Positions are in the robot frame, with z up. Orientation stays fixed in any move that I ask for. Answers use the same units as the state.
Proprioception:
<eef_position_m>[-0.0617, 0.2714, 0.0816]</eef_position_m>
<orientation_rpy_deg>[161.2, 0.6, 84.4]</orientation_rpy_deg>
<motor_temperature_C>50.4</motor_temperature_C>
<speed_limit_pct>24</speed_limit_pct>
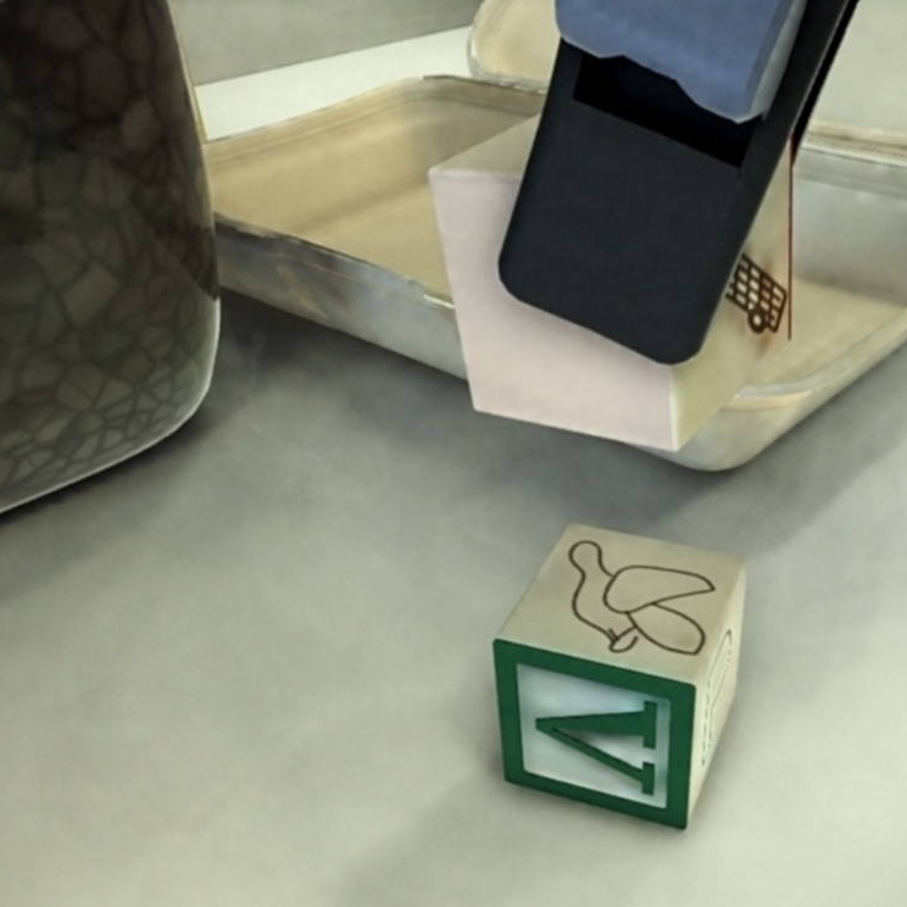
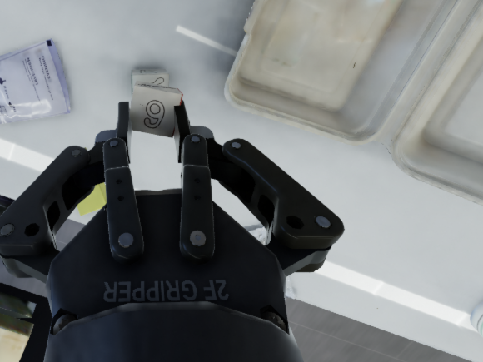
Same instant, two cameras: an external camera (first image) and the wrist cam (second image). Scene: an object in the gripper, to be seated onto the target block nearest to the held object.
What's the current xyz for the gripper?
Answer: [-0.0617, 0.2714, 0.0816]
